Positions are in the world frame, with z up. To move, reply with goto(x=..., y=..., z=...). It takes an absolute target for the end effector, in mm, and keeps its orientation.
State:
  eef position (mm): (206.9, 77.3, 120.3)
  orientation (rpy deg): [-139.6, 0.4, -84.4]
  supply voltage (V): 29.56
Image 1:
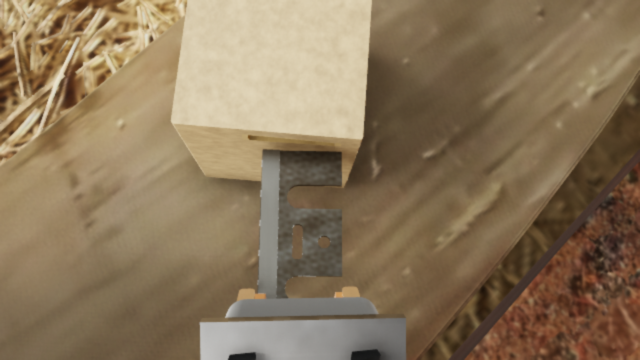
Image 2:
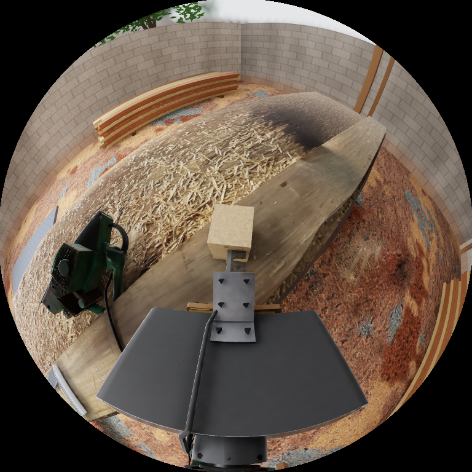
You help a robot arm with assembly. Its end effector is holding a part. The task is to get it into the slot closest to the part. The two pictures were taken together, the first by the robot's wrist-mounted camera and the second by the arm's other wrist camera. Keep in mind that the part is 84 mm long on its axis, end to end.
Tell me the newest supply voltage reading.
29.56 V
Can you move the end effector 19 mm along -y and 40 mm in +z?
goto(x=206.9, y=58.3, z=160.3)
